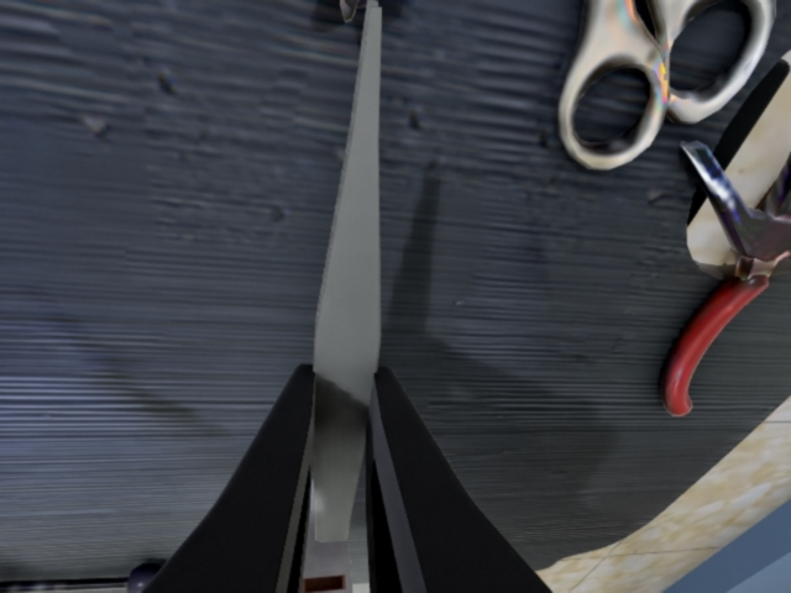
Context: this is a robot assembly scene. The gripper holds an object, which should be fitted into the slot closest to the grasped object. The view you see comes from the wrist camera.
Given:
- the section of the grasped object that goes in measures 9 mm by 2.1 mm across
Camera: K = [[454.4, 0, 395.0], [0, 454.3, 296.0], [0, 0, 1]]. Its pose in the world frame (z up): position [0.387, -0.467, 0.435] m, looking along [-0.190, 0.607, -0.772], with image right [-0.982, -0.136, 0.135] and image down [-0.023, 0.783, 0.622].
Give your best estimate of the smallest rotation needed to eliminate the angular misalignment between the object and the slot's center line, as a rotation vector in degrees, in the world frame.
[0, 0, -1]

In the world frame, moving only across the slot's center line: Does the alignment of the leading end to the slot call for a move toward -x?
no

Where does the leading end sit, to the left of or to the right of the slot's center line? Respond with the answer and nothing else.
right

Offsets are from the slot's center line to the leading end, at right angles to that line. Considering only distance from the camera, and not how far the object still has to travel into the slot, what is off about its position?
It is too far from the camera

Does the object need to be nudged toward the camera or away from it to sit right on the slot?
Toward it

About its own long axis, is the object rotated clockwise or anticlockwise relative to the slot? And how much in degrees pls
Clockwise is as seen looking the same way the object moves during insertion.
clockwise, 2°

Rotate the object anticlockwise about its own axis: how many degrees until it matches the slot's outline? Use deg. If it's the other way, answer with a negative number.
2

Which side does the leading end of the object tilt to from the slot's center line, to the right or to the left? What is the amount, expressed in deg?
right, 1°

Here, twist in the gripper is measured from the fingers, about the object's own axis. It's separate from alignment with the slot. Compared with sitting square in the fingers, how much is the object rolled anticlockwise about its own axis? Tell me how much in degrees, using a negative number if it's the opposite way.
1

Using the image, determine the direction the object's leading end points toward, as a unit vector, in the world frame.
[-0.02, 1.00, 0.00]
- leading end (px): (331, 538)
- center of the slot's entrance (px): (323, 584)
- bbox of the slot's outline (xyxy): [304, 575, 342, 592]
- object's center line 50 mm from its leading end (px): (340, 415)
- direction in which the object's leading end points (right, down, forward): [-0.12, 0.78, 0.61]
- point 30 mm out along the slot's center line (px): (328, 532)

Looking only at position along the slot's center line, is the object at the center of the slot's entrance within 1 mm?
no
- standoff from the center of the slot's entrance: 19 mm
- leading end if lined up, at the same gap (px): (326, 553)
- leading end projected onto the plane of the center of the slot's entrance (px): (327, 569)
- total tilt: 1°
